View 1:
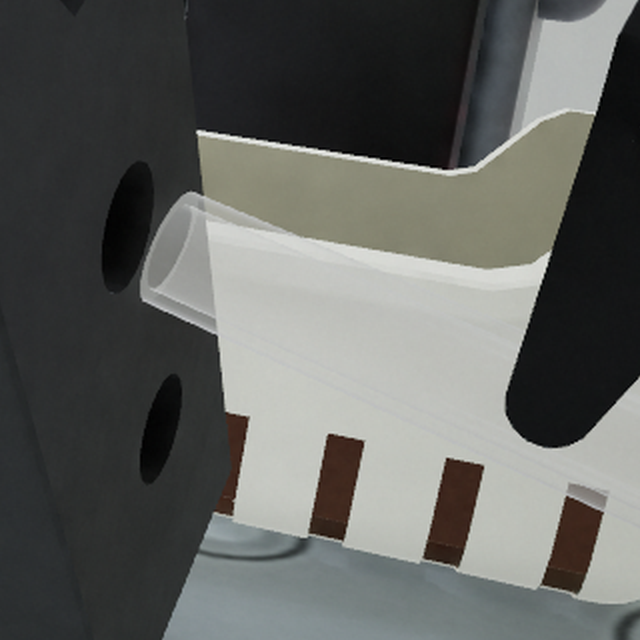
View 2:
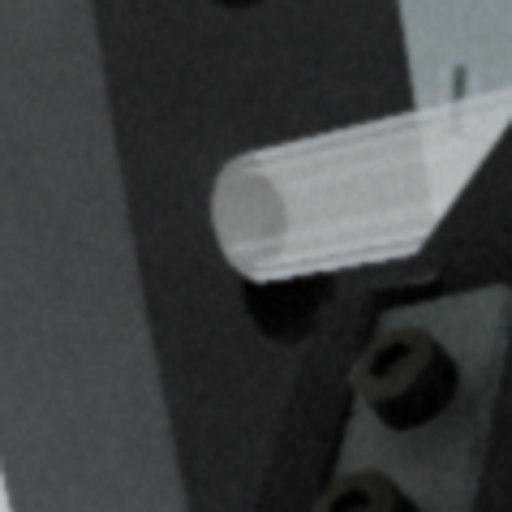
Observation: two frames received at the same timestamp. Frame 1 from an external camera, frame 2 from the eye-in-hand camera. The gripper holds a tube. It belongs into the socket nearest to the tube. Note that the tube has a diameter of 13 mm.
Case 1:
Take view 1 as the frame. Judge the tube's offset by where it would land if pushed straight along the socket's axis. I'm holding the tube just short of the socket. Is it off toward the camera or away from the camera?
It's off away from the camera.
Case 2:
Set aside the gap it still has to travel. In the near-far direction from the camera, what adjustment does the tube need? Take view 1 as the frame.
Move it nearer the camera.
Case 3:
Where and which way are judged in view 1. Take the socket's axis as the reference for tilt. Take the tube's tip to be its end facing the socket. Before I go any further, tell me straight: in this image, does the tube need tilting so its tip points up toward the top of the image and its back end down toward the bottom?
No
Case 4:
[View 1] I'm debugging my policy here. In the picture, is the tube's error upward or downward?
Downward
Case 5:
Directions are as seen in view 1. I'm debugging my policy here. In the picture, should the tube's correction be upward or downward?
Upward
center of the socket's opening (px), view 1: (128, 227)
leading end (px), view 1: (169, 247)
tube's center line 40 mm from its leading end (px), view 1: (532, 406)
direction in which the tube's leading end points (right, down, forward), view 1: [-0.84, -0.40, 0.37]
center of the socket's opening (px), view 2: (291, 279)
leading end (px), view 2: (255, 218)
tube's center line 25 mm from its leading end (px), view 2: (461, 173)
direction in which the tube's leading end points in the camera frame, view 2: [-0.82, 0.22, 0.53]
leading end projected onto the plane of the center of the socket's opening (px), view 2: (243, 218)
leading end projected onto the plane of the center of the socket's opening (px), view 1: (154, 243)
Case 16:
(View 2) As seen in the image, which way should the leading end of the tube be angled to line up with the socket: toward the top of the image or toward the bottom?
top
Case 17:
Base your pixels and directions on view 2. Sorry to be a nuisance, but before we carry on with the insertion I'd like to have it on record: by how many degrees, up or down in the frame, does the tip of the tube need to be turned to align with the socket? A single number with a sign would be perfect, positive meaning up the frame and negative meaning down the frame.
+9°
